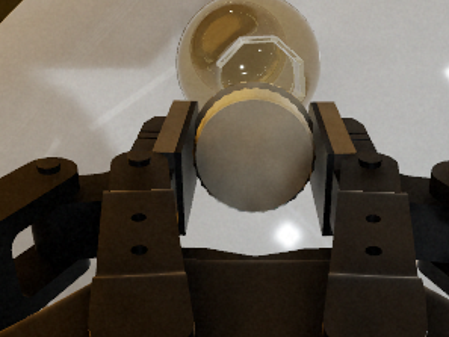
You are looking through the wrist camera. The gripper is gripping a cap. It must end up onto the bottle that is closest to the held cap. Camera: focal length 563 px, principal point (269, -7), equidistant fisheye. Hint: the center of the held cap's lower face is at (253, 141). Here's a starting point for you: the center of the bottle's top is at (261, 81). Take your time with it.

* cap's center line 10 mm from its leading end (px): (254, 150)
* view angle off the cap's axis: 13 degrees
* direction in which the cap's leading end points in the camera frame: [-0.03, 0.04, 1.00]
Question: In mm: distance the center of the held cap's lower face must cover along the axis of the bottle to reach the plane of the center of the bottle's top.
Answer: Hard to tell when looking along the axis: about 3 to 20 mm. A look from the side would settle it.
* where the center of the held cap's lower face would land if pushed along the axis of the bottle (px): (251, 134)
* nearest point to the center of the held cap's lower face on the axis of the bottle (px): (264, 85)
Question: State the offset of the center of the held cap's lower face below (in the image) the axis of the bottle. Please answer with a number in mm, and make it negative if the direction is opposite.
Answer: 15.4
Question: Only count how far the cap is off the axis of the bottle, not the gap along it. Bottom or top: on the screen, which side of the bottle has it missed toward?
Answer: bottom
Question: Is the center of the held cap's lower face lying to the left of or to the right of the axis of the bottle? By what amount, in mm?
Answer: 2.9 mm left
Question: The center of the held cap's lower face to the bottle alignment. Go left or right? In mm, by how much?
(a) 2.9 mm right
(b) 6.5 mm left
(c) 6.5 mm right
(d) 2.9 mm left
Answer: a
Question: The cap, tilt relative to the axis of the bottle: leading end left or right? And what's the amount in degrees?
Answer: 3 degrees right
